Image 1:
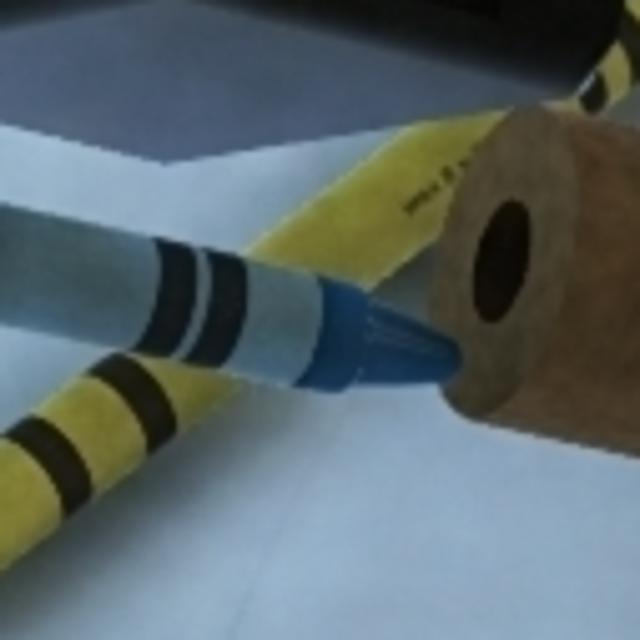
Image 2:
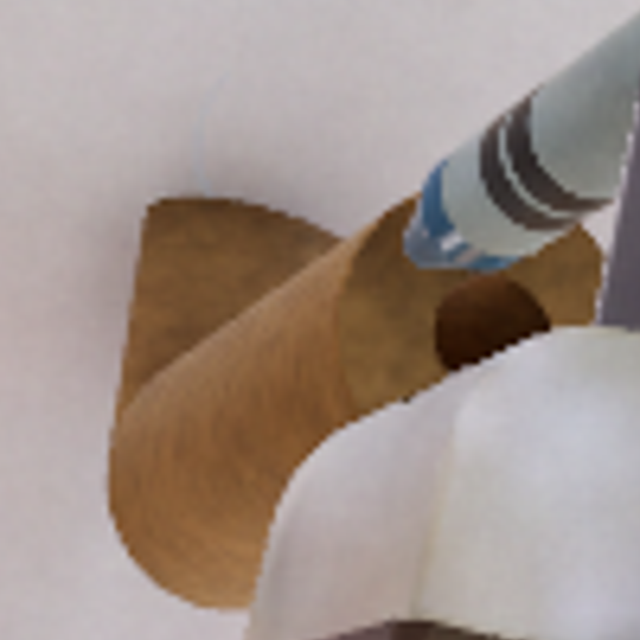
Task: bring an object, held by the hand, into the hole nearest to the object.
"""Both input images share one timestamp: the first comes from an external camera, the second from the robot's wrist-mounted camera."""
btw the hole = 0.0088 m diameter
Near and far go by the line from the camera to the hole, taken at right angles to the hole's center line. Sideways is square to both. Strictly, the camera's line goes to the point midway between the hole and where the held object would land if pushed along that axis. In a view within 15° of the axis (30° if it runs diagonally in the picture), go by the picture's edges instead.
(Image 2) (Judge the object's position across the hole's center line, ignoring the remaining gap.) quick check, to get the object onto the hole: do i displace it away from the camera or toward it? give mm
away from the camera, 2.7 mm
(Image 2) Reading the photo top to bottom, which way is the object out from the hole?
Toward the top
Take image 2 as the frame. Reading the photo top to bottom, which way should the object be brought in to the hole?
Toward the bottom
